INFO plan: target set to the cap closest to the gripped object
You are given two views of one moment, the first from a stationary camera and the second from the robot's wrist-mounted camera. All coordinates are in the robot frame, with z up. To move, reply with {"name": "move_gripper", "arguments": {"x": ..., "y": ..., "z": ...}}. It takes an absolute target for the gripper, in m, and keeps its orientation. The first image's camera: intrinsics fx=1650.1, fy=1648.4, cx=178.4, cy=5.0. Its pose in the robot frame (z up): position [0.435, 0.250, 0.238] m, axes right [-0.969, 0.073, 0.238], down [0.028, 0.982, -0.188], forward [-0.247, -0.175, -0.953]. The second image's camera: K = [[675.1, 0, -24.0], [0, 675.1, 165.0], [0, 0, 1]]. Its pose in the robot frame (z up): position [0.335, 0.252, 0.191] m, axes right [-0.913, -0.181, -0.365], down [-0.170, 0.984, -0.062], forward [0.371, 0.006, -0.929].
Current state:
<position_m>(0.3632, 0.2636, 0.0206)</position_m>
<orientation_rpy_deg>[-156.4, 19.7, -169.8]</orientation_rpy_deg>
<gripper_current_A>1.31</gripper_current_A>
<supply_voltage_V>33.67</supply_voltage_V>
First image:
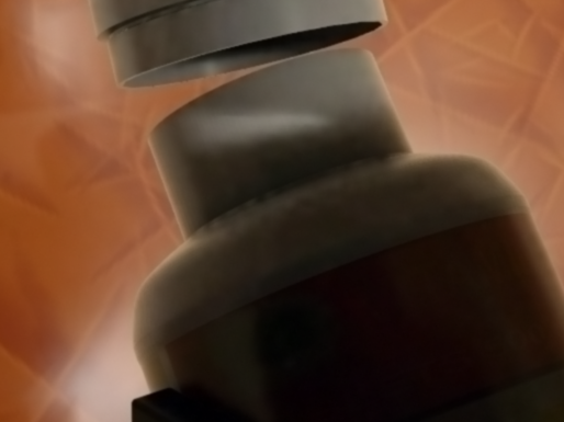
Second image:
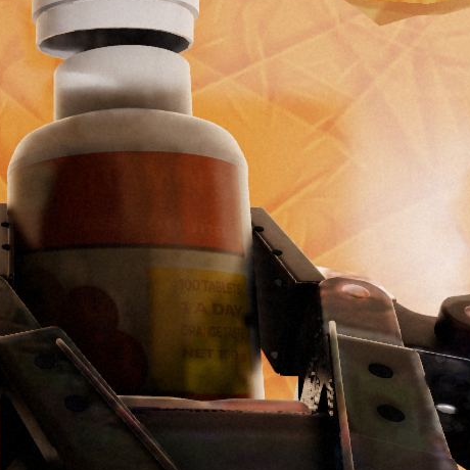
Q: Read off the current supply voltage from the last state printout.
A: 33.67 V
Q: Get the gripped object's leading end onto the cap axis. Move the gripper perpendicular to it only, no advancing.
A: {"name": "move_gripper", "arguments": {"x": 0.3644, "y": 0.2638, "z": 0.0253}}
